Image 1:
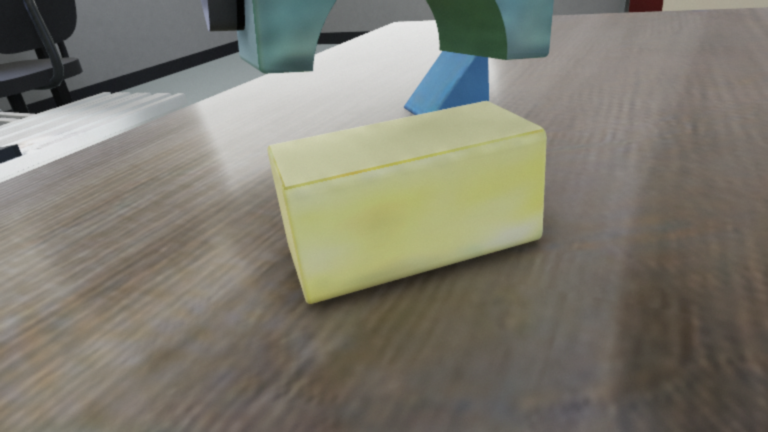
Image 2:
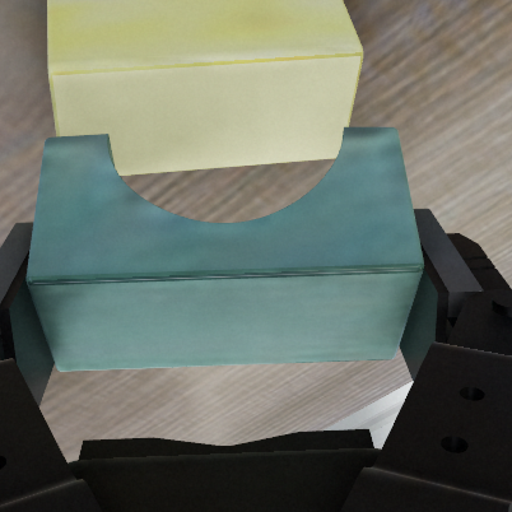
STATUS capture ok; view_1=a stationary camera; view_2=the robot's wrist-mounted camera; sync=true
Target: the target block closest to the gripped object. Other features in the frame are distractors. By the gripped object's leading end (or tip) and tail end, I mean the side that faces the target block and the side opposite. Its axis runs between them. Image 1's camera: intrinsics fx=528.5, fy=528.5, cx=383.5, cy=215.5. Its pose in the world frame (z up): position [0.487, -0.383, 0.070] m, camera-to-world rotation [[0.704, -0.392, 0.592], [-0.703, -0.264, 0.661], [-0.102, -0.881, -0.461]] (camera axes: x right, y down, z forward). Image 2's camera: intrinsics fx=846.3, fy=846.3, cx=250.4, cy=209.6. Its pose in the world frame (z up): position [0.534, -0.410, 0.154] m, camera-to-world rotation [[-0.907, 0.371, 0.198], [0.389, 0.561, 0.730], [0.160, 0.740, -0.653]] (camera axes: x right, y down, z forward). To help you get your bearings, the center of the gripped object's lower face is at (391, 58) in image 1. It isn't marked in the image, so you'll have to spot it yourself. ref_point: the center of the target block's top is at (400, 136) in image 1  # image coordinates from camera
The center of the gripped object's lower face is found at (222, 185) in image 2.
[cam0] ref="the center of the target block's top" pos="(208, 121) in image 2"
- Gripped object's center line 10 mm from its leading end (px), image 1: (391, 9)
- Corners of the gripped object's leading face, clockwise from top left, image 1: (238, 60), (478, 48), (552, 57), (260, 74)
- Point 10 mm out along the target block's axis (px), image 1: (396, 93)
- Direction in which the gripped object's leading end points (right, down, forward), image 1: [0.02, 0.93, 0.37]
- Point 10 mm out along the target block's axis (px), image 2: (215, 156)
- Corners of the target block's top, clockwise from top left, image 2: (43, 73), (366, 52), (346, 161), (62, 184)
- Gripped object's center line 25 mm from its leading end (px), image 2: (225, 300)
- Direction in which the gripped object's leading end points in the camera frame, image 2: [-0.04, -0.79, 0.61]
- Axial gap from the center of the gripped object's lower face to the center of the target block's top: 17.5 mm
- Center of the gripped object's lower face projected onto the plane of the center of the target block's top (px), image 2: (210, 121)
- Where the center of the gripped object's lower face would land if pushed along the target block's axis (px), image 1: (399, 136)
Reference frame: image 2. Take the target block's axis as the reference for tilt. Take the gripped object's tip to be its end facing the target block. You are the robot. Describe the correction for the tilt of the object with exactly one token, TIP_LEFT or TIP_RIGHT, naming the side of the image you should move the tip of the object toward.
TIP_LEFT
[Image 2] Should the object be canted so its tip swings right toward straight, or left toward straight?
Left
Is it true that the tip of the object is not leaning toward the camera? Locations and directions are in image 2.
No
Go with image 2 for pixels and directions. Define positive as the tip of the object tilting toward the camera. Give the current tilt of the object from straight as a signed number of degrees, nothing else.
3
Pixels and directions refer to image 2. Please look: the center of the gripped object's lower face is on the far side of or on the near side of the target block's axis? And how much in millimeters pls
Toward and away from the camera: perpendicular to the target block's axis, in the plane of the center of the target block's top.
Far side, 0.2 mm
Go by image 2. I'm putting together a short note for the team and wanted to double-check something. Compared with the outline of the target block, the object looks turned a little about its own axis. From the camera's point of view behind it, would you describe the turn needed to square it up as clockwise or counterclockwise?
Clockwise
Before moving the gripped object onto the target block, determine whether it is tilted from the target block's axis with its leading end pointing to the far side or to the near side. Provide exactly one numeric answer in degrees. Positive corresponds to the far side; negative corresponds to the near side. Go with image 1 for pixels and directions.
-6
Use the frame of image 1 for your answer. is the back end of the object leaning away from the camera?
yes
